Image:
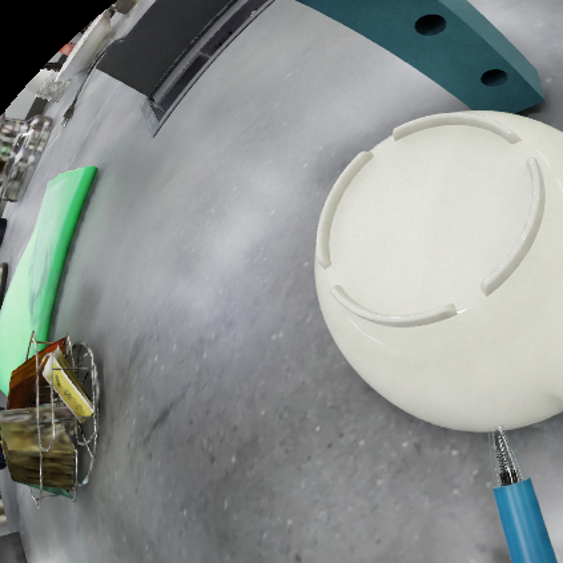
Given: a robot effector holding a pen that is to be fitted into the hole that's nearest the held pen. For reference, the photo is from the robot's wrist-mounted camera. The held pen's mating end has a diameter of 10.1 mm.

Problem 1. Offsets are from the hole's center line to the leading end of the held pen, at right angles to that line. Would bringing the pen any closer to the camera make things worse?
No
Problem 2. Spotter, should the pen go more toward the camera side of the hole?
Yes
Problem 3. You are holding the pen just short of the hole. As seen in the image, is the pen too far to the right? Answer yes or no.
Yes
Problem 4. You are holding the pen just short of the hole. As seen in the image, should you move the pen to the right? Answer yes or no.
No
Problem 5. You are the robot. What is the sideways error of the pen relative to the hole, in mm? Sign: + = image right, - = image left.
+4.1 mm
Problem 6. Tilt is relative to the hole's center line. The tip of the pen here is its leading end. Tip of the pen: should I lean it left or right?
Right.
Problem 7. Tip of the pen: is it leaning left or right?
Left.
